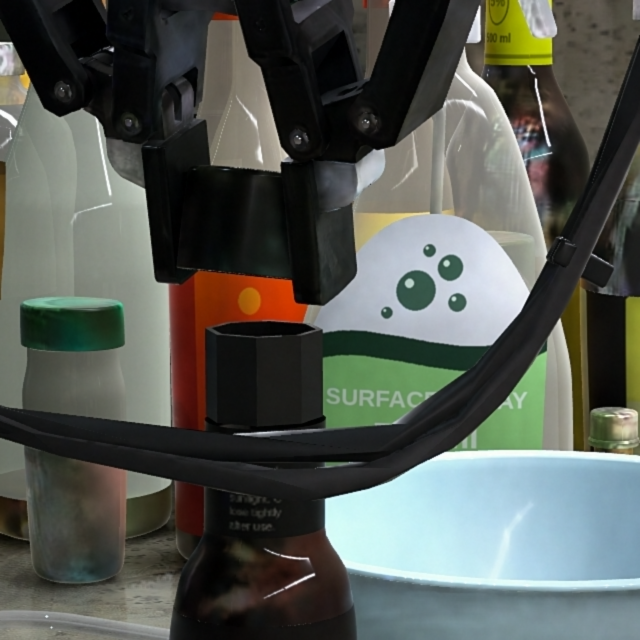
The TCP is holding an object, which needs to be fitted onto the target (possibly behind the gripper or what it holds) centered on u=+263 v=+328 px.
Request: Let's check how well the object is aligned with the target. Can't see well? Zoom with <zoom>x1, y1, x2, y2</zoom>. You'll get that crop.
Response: <zoom>110, 140, 370, 400</zoom>
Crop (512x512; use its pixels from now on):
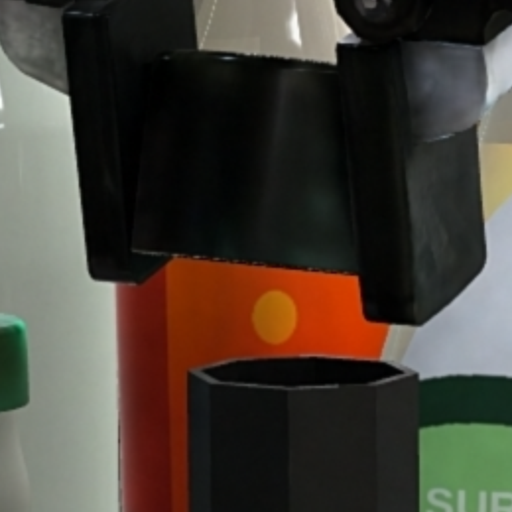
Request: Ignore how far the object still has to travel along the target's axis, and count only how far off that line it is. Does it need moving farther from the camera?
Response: No.
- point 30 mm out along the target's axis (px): [301, 132]
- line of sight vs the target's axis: 81 deg
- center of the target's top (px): [303, 371]
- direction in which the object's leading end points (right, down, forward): [-0.11, 0.99, 0.01]
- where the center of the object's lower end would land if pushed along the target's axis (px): [266, 365]
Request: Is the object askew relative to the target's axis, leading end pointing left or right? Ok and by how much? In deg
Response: left, 7 deg
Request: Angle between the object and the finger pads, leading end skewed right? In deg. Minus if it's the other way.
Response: 1
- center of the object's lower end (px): [265, 267]
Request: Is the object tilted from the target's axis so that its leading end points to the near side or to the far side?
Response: near side
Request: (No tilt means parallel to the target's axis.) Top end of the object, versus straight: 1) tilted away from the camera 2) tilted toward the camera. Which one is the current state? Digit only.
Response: 1
